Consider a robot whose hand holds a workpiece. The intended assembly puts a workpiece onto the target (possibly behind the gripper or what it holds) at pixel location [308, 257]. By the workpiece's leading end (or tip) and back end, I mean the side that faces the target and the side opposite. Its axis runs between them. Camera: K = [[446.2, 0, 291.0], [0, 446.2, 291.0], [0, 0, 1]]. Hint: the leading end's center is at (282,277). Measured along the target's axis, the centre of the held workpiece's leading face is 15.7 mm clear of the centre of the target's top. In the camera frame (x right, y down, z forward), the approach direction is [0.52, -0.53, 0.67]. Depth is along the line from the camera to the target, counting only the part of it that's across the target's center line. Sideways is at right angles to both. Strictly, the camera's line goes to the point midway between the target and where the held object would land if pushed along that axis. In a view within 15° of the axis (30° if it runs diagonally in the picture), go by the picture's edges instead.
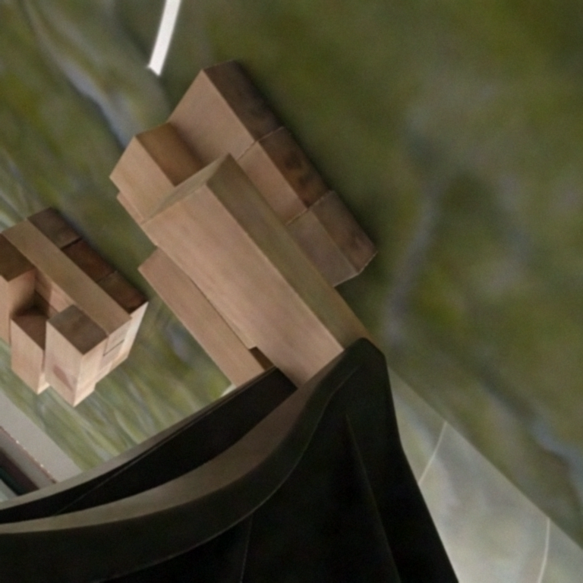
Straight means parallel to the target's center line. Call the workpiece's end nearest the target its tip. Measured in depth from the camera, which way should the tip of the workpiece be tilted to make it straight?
Toward the camera
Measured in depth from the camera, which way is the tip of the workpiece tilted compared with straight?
Away from the camera
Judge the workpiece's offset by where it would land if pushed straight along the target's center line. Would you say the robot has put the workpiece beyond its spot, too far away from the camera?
No
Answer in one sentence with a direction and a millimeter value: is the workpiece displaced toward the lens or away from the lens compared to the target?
It is displaced 2 mm toward the lens.
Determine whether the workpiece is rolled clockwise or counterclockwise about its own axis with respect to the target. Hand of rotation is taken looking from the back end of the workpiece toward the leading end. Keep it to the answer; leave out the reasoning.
Clockwise
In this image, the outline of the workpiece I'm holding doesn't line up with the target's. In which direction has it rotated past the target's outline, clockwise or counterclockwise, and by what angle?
Clockwise, 10°.
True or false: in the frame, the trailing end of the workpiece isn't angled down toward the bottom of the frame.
False
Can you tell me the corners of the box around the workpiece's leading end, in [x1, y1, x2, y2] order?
[165, 150, 383, 365]
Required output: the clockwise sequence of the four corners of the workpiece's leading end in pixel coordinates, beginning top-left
(165,193), (229,150), (383,349), (319,365)
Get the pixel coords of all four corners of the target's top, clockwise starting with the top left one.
(262,242), (311,207), (360,275), (306,300)
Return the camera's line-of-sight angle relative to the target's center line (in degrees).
43°
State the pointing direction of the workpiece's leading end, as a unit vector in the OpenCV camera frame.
[0.25, -0.67, 0.70]
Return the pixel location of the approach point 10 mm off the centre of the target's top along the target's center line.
(292,273)
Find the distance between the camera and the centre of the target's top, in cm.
14.0 cm
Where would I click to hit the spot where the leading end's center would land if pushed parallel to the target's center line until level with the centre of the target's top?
(309,252)
